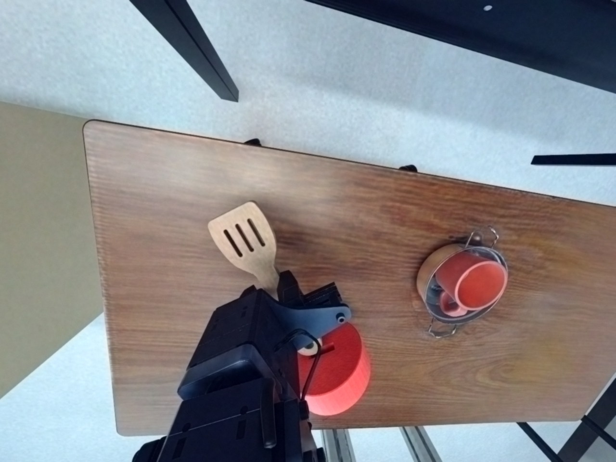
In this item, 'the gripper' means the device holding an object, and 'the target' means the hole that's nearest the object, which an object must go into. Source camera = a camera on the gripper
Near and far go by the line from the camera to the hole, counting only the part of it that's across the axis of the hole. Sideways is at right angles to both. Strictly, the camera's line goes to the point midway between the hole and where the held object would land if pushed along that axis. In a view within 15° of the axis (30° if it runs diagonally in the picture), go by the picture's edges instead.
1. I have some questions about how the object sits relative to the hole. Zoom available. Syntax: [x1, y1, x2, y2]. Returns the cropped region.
[250, 300, 350, 400]
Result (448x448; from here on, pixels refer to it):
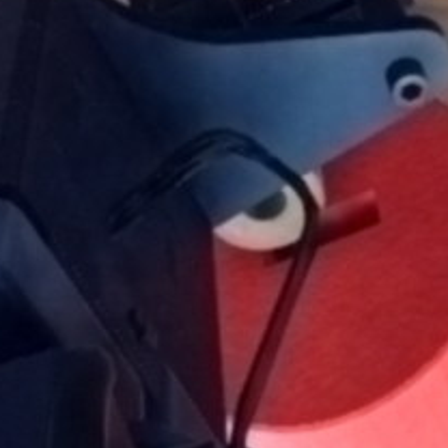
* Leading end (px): [287, 231]
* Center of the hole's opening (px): [319, 228]
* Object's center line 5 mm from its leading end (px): [278, 215]
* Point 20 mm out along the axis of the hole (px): [284, 163]
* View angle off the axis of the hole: 44°
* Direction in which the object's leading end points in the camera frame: [0.41, 0.85, 0.32]
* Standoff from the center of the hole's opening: 4.7 mm
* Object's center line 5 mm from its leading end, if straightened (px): [278, 215]
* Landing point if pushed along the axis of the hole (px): [296, 246]
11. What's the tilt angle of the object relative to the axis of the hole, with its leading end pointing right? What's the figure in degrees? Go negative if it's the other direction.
1
